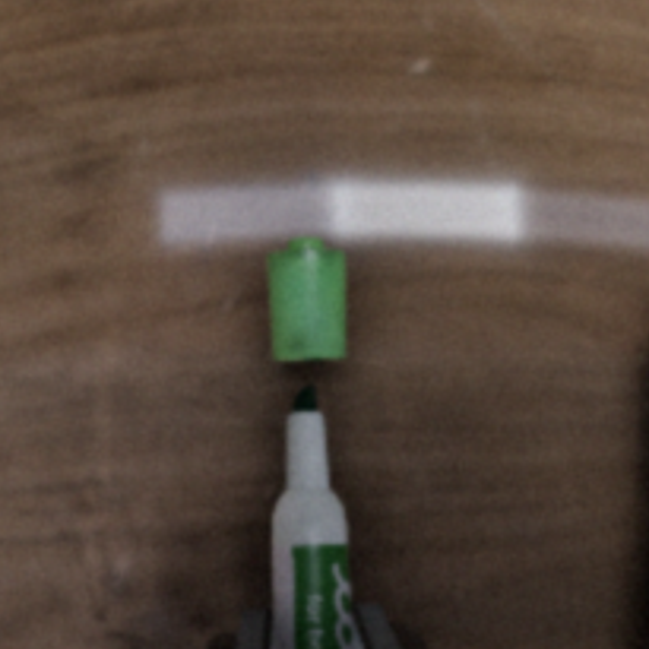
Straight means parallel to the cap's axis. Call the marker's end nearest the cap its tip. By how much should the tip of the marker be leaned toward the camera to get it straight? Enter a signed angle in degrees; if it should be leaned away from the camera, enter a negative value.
13.9°
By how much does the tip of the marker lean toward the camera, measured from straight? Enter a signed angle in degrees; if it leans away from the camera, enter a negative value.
-13.9°
